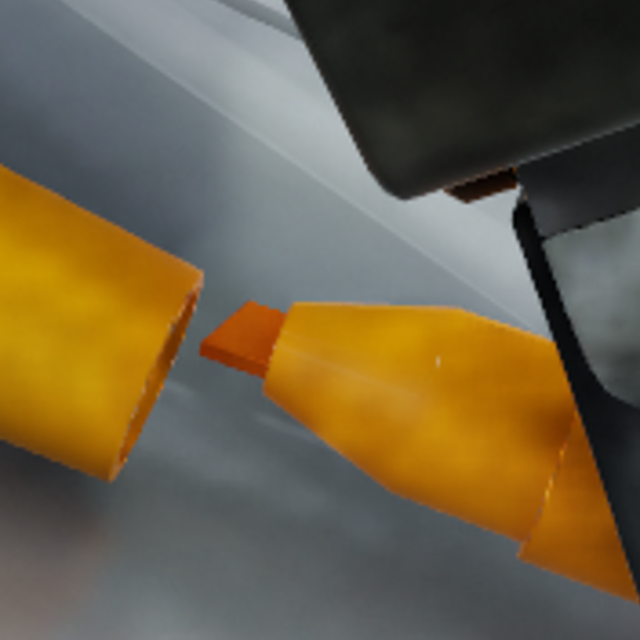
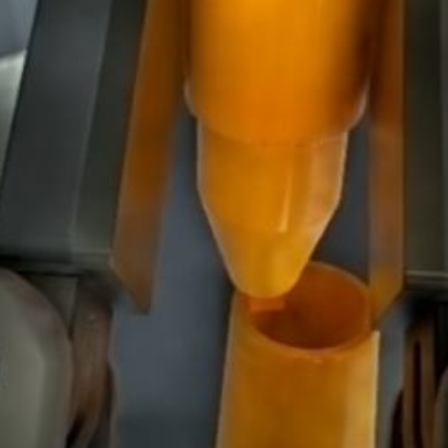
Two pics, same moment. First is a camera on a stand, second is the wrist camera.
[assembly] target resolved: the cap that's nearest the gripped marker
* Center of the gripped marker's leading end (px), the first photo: [207, 329]
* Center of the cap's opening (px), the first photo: [157, 378]
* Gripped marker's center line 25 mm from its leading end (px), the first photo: [540, 450]
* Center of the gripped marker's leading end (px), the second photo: [265, 310]
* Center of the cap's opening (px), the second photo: [305, 304]
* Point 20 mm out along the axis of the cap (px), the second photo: [318, 139]
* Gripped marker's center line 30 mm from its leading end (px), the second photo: [282, 57]
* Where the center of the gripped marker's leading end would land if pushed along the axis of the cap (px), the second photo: [264, 322]
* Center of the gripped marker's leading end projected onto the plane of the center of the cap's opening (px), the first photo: [187, 319]

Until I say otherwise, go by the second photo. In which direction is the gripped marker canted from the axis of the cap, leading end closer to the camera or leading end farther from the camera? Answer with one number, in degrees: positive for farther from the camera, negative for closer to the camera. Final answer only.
5.2

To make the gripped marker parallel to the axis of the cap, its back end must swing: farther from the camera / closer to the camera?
Farther

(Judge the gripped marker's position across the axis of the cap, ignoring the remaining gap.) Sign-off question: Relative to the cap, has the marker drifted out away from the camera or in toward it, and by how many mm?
In toward the camera, 3 mm

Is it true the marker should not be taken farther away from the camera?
No

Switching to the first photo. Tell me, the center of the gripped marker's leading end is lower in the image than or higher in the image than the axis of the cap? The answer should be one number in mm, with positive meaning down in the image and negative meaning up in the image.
-5
